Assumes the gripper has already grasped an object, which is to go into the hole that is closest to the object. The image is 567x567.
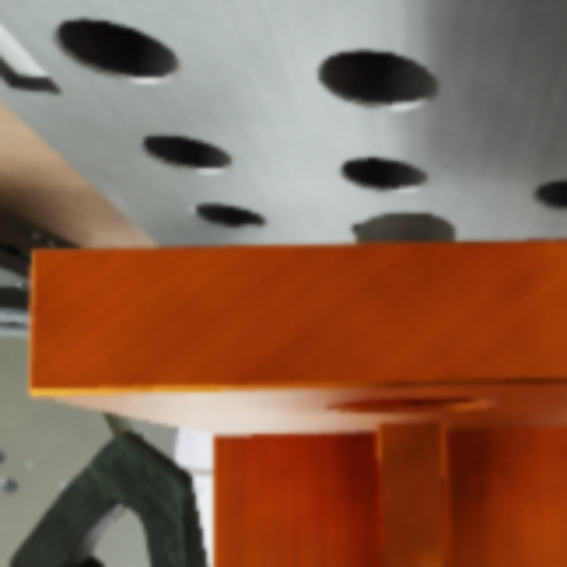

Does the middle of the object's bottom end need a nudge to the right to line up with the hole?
no

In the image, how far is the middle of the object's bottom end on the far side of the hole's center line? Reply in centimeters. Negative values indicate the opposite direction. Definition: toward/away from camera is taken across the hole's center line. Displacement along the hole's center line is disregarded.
0.6

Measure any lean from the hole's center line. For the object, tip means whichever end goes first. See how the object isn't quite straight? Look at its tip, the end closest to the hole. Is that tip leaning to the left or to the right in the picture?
Left

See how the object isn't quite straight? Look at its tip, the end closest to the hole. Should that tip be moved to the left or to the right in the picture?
Right

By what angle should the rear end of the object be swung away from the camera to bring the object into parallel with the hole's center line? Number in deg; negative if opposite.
1
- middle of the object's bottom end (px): [405, 226]
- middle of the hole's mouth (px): [378, 82]
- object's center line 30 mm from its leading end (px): [413, 532]
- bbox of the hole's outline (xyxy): [321, 52, 434, 108]
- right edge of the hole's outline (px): [435, 89]
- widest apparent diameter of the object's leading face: 101 px
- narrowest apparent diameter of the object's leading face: 31 px
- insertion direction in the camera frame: [0.10, -0.99, 0.10]
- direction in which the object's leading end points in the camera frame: [-0.03, -0.99, 0.10]
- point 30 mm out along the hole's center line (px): [343, 403]
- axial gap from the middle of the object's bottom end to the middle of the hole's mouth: 1.1 cm
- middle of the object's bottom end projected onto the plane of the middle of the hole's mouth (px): [417, 116]
